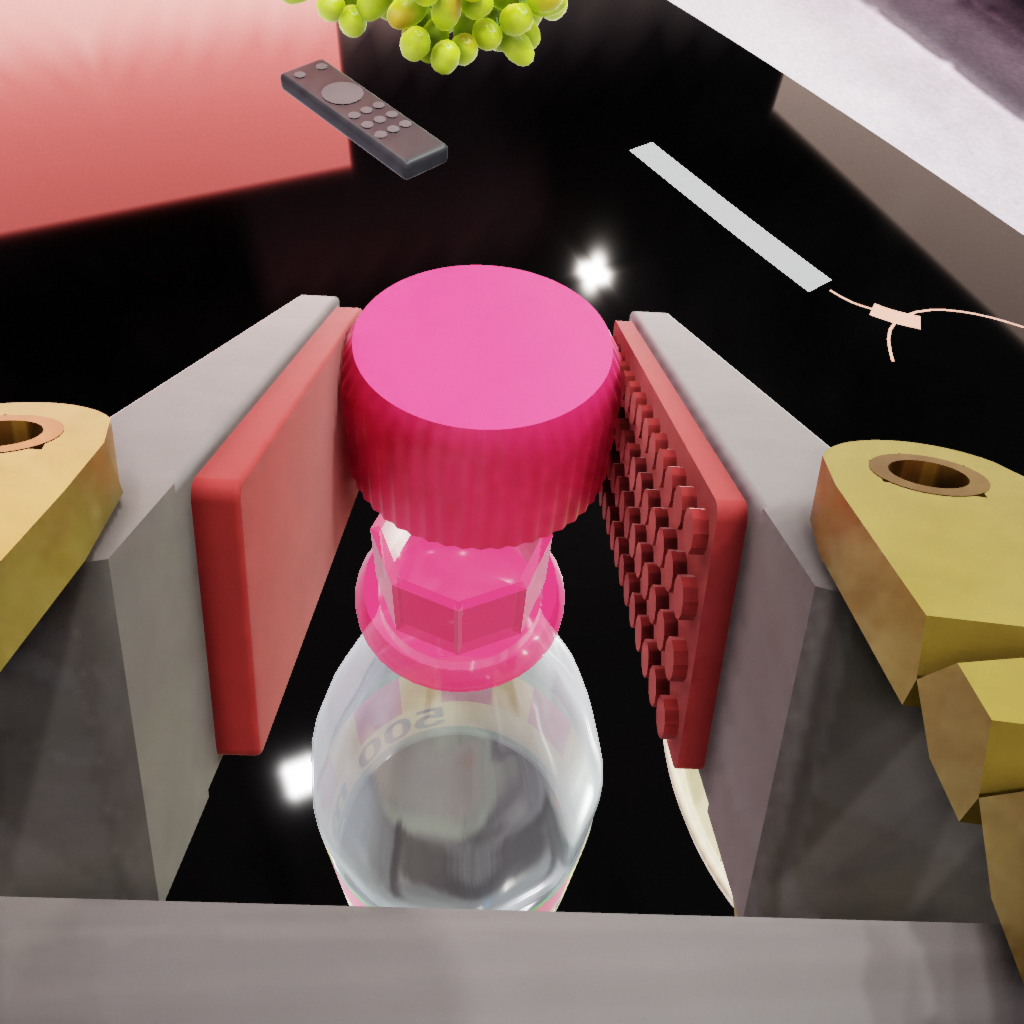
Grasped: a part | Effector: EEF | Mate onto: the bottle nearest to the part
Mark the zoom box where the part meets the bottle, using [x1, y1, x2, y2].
[180, 200, 740, 760]
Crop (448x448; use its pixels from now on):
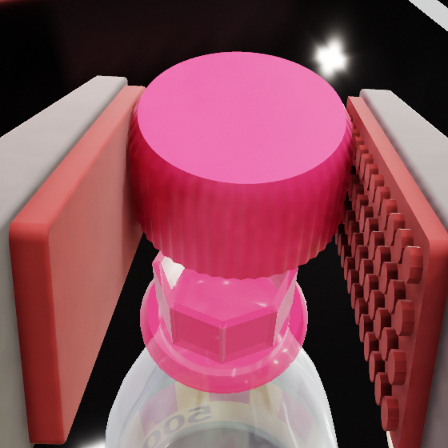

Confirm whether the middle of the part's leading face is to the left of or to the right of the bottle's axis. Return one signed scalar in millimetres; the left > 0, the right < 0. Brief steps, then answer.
Leading end at (239, 198), bottle at (225, 265)
Gap along the axis ≈ 21.0 mm
Pushed straight on, it lands at (236, 278)
Its miss has a component of 11.0 px to the right
Scale that way ≈ 5.84 px/mm
Offset = 11.0 / 5.84 = 1.9 mm
So: -1.9

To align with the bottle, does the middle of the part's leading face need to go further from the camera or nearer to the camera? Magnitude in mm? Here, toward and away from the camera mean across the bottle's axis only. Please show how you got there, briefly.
Leading end at (239, 198), bottle at (225, 265)
Gap along the axis ≈ 21.0 mm
Pushed straight on, it lands at (236, 278)
Its miss has a component of 12.5 px nearer to the camera
Scale that way ≈ 4.83 px/mm
Offset = 12.5 / 4.83 = 2.6 mm
So: 2.6 mm further

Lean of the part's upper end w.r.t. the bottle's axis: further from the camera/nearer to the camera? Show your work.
If it were straight, the part would be seen about 40° from end-on
It's seen about 45° from end-on
Its upper end leans 45 - 40 = 5° further from the camera, so its leading end points nearer to the camera
So: further

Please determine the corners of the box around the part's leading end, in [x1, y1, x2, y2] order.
[135, 131, 341, 279]

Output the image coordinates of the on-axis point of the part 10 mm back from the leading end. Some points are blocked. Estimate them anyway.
(241, 146)

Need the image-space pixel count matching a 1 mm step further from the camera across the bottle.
4.8

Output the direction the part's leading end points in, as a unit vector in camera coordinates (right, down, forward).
[-0.06, 0.66, 0.75]

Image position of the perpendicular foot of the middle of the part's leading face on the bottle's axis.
(227, 185)

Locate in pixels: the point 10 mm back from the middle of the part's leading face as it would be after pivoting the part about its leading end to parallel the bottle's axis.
(241, 151)
